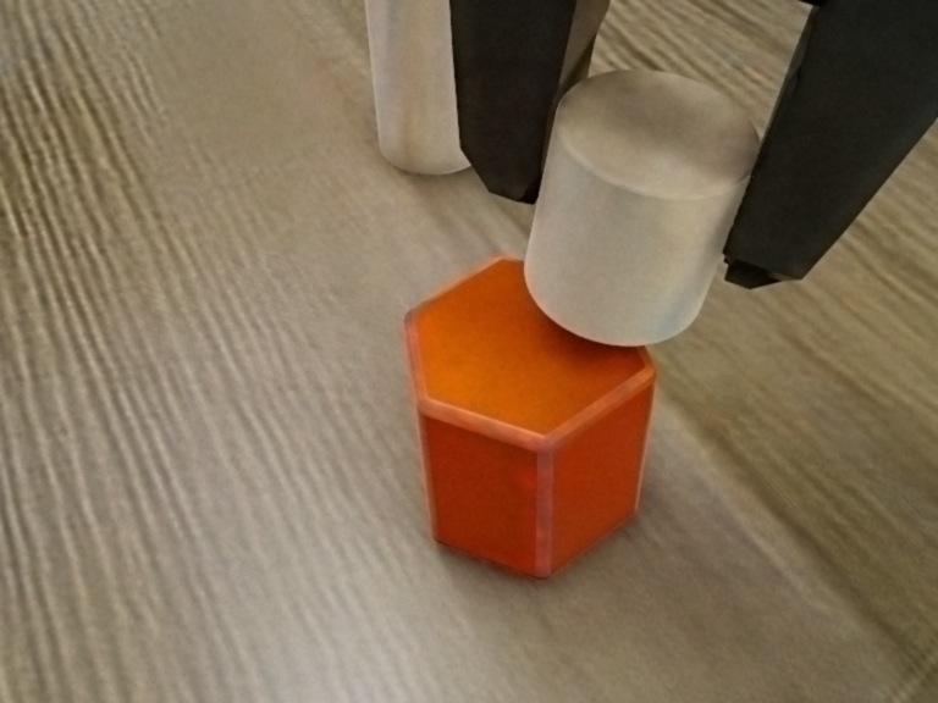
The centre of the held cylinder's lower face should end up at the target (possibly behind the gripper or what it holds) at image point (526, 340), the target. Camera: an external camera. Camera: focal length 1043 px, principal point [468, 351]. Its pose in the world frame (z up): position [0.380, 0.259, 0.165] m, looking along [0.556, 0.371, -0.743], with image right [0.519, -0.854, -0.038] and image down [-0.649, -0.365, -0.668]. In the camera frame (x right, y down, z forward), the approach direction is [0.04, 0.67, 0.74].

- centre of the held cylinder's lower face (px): [613, 280]
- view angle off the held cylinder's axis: 47°
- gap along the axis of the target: 6.6 mm
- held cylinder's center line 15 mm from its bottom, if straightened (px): [619, 207]
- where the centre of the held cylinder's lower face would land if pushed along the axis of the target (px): [610, 309]

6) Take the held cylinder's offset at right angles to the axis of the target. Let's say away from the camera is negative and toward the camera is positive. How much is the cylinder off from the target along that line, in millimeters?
-7.9 mm

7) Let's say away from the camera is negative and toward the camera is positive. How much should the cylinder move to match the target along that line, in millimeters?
+7.9 mm

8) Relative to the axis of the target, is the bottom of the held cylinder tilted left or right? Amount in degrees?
8° left

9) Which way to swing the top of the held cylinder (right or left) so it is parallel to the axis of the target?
left

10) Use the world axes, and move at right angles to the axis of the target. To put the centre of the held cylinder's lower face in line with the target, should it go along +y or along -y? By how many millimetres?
8.7 mm +y

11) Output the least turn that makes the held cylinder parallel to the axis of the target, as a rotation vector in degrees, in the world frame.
[-7, -3, 0]

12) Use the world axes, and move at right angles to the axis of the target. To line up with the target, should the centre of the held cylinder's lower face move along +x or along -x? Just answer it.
-x

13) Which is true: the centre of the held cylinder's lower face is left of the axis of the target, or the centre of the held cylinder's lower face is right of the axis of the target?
right

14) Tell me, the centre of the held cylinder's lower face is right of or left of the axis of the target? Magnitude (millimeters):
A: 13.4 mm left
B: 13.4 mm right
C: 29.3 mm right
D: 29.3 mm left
B

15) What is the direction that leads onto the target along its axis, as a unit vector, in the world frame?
[0.00, 0.00, -1.00]
